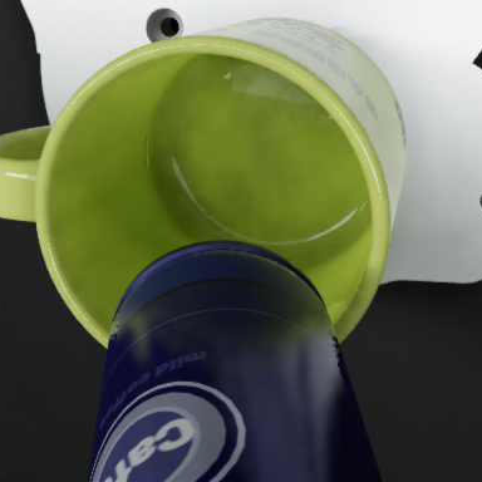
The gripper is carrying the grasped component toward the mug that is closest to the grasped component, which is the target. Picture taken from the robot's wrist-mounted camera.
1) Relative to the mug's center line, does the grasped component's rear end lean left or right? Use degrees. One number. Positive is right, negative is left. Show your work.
Leading end at (220, 340)
30 mm back along its center line: (225, 411)
If it were straight, that would be at (185, 395)
The difference has a component of 39.6 px right
At about 4.93 px/mm, that's 39.6 / 4.93 = 8.0 mm
Its rear end leans asin(8.0 / 30) = 15° that way, so its leading end points left
Final answer: 15
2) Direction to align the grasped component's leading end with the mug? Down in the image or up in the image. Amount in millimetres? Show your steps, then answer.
Leading end at (220, 340), mug at (200, 222)
Gap along the axis ≈ 10.7 mm
Pushed straight in, it lands at (230, 324)
Its miss has a component of 98.4 px down in the image
Scale that way ≈ 4.03 px/mm
Offset = 98.4 / 4.03 = 24.4 mm
Final answer: up, 24.4 mm
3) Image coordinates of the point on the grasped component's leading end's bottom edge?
(217, 434)
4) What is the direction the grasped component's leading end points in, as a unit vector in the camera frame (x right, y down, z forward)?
[0.04, -0.37, 0.93]
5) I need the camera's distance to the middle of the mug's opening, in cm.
22.6 cm
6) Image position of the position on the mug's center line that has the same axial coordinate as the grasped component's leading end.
(188, 234)
